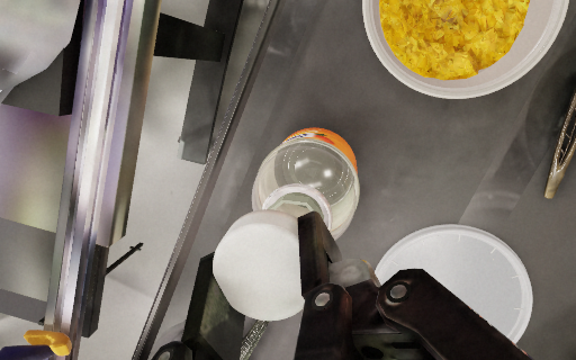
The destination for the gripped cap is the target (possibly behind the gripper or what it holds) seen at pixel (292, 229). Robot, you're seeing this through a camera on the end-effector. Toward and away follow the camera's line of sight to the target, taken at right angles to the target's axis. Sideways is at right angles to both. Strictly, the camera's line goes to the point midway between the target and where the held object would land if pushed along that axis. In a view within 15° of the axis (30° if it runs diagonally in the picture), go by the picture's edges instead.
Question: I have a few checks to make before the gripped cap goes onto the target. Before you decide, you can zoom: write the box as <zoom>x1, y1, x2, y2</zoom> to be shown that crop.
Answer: <zoom>140, 130, 370, 360</zoom>
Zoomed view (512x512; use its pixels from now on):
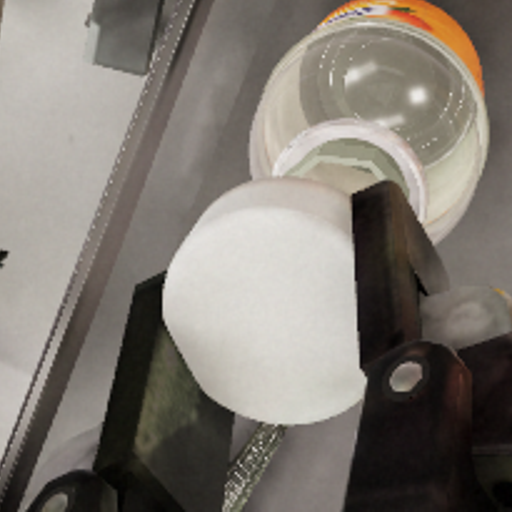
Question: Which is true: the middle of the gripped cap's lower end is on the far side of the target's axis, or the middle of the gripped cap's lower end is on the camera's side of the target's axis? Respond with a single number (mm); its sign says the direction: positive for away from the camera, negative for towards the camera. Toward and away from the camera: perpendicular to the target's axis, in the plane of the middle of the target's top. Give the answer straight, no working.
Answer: -7.0
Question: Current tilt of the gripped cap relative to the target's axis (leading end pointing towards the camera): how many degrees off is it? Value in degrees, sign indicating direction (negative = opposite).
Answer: 3
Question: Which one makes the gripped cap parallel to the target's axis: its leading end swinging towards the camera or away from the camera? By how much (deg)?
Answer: away, 3°
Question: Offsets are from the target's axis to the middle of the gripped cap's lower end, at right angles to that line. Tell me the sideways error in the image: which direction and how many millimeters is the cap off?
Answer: Left, 3.8 mm
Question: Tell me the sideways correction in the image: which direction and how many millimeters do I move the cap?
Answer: Right, 3.8 mm
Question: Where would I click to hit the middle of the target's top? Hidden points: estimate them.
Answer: [338, 221]
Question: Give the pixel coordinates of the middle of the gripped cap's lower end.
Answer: [292, 280]
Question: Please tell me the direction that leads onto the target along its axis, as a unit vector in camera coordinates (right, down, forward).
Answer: [0.13, -0.22, 0.97]
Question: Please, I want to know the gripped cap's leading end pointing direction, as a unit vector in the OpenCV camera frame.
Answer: [0.16, -0.26, 0.95]
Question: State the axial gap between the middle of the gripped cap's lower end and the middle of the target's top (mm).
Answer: 51.6 mm
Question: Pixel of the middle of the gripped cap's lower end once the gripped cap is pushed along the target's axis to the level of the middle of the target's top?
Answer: [333, 184]
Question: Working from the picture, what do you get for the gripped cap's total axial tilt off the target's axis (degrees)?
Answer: 3°
